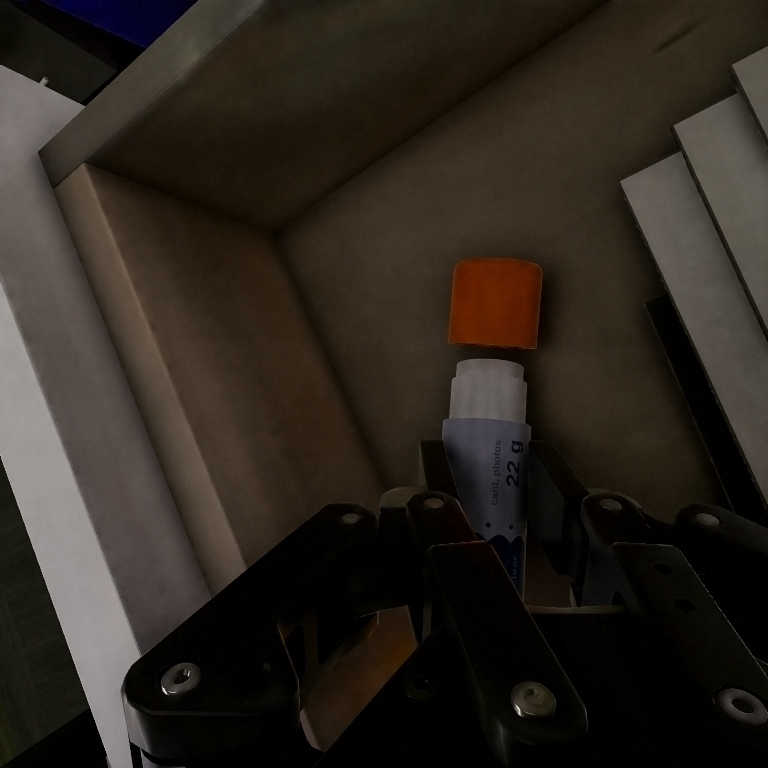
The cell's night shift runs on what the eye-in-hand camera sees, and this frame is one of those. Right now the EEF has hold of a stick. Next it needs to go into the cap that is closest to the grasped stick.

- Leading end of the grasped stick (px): (489, 366)
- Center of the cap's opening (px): (491, 345)
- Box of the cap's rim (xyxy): [452, 343, 531, 348]
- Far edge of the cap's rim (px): (491, 346)
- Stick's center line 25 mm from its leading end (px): (485, 446)
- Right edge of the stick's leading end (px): (523, 368)
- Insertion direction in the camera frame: [0.07, -1.00, -0.06]
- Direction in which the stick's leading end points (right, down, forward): [0.09, -0.98, 0.19]
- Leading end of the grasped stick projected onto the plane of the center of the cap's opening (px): (491, 346)
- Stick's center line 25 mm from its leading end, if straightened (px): (483, 445)
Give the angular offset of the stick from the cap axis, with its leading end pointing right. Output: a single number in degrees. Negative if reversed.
-1.4
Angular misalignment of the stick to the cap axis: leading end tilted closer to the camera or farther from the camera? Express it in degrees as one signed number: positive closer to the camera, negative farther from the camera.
-14.4
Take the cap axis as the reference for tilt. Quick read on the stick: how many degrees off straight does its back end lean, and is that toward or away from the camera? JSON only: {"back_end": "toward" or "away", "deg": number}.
{"back_end": "toward", "deg": 14.4}
